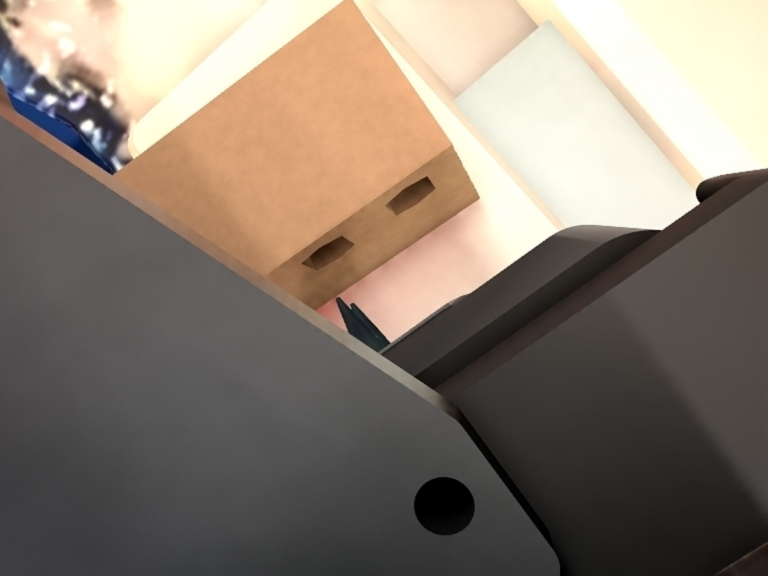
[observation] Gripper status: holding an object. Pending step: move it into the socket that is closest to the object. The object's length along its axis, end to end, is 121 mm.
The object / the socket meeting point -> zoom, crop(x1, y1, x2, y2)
crop(230, 200, 410, 380)
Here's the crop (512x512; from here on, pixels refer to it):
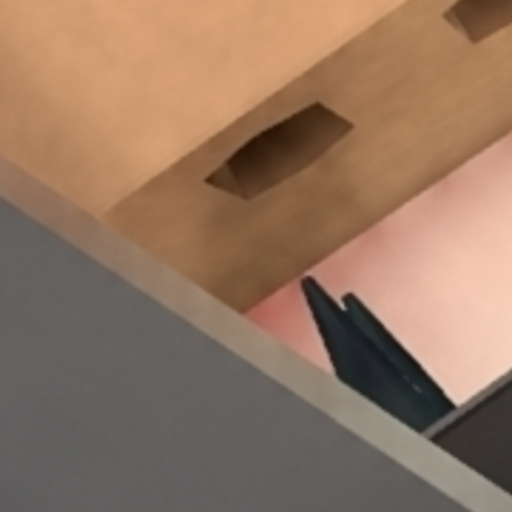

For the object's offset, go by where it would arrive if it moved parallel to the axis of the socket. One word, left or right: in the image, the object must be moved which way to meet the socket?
right

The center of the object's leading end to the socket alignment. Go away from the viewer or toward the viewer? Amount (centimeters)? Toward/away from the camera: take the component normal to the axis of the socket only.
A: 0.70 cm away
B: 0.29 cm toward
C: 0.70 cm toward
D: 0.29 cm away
D
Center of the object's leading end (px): (325, 286)
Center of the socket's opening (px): (280, 152)
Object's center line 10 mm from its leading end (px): (394, 395)
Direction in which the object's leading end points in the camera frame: [-0.53, -0.82, 0.24]
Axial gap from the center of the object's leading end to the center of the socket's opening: 1.21 cm
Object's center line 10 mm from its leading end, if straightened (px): (392, 397)
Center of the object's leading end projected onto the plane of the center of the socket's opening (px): (248, 158)
